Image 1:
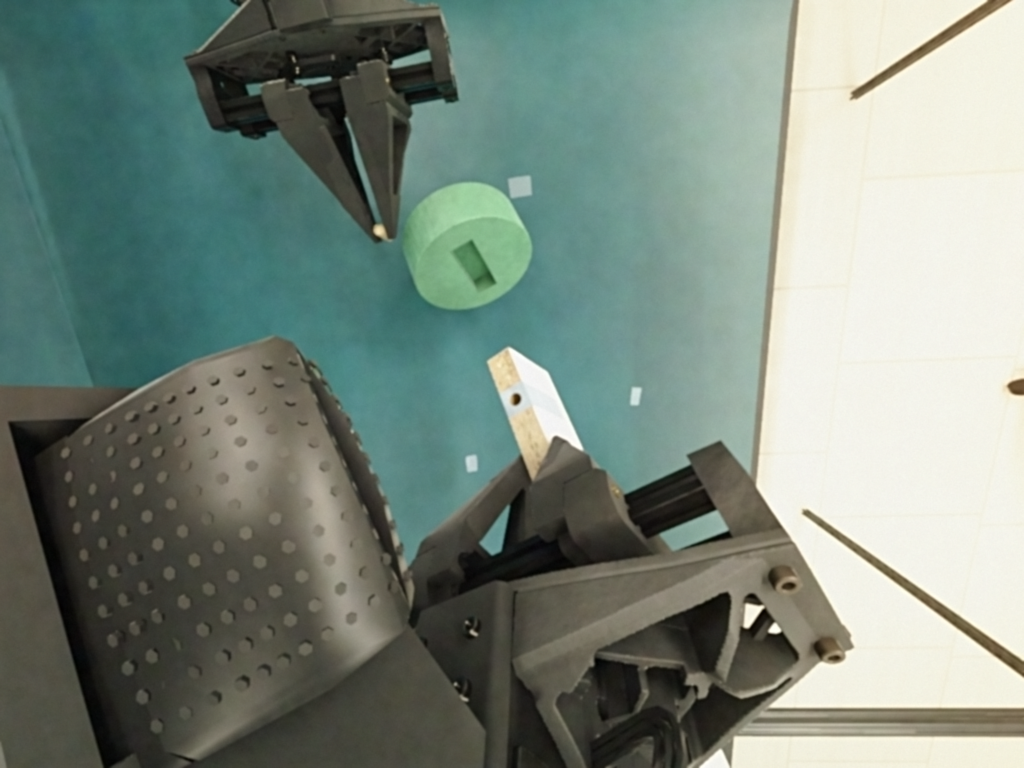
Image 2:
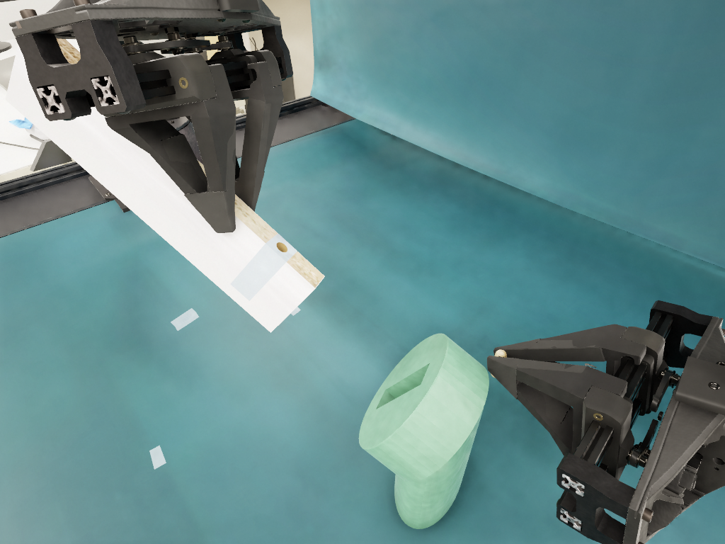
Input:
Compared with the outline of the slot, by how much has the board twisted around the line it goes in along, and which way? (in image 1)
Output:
Anticlockwise, 14°.
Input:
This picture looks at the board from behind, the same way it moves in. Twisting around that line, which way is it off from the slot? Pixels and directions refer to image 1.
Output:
Counterclockwise.
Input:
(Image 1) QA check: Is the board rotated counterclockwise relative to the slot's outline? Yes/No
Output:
Yes
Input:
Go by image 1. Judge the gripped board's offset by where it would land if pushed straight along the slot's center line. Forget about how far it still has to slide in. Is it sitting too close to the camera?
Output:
No
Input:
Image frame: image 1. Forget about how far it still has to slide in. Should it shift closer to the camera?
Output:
Yes
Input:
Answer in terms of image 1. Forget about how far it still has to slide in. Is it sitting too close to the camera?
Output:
No
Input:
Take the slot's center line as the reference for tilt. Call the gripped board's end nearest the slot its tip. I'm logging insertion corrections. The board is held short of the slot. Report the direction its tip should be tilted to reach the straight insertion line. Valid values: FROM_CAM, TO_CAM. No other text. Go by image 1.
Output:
TO_CAM
